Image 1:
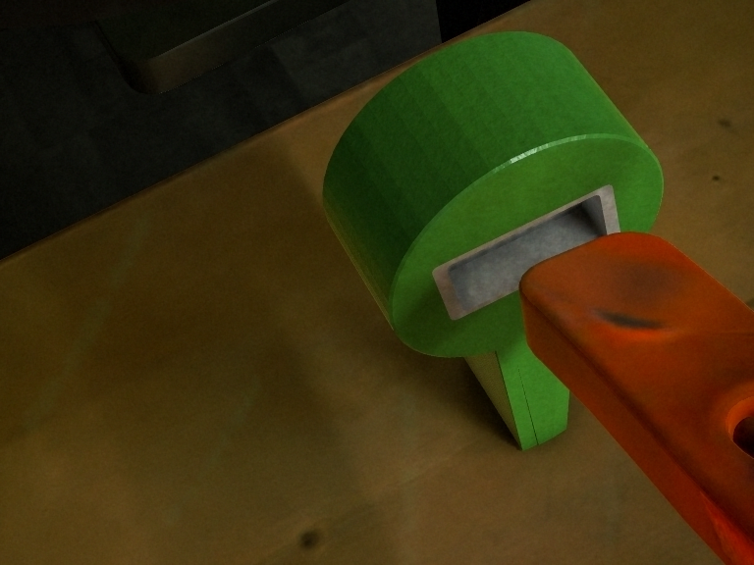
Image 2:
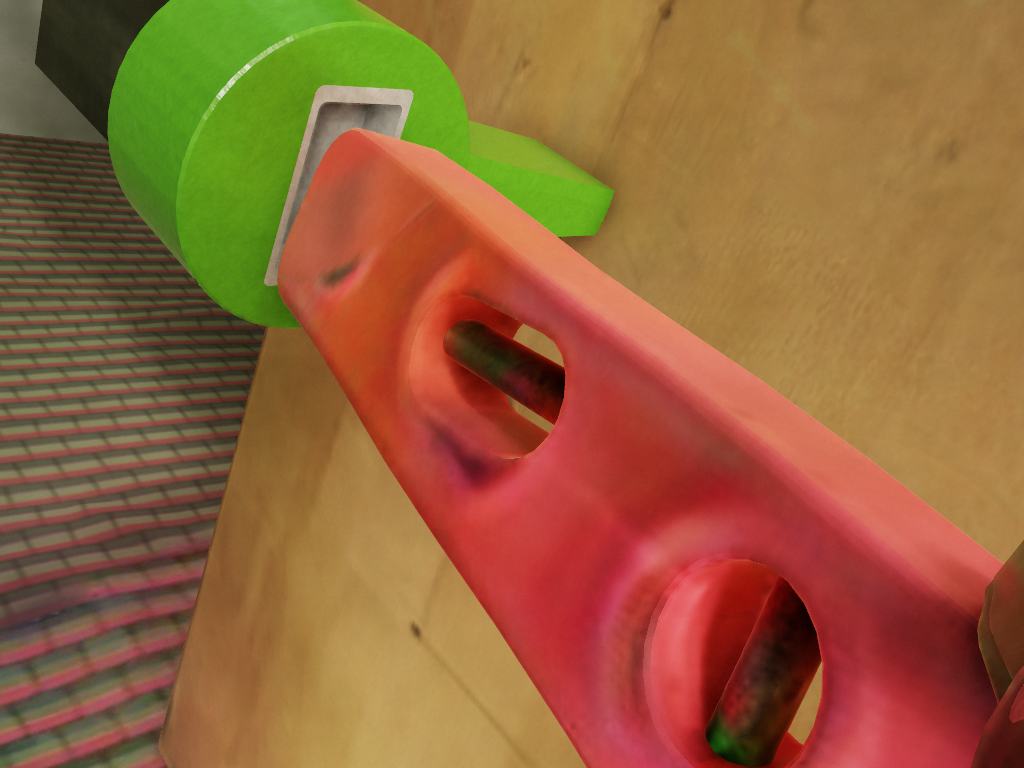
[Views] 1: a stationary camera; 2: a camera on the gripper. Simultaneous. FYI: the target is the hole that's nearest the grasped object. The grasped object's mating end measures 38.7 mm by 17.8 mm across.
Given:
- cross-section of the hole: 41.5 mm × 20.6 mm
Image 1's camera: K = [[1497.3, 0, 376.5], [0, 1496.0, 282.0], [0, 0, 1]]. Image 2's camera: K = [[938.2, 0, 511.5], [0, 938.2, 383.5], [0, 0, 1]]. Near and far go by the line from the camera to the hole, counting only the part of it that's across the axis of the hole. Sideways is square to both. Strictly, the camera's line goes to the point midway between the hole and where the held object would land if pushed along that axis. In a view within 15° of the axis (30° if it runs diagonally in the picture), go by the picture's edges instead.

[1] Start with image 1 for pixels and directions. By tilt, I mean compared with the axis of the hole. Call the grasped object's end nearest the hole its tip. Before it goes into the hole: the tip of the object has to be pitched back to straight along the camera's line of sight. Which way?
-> Toward the lens
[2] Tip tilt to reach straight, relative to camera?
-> 11° toward the camera.
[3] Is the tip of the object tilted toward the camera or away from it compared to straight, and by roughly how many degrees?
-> Away from the camera, 11°
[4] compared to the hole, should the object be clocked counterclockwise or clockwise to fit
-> counterclockwise
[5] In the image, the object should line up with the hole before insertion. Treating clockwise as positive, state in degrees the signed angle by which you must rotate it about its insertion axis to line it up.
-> -10°
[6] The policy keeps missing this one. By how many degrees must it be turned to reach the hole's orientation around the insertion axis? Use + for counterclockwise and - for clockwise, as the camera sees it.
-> 10°
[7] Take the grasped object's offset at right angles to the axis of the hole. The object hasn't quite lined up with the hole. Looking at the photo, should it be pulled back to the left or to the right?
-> It should be pulled back to the left.
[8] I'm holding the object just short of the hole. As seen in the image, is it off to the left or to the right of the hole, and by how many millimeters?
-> To the right, 5.7 mm
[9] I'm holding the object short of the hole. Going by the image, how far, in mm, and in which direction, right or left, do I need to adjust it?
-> 5.7 mm, left
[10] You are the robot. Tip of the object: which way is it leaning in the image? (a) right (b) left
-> b
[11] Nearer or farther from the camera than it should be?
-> nearer
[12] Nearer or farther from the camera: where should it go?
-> farther
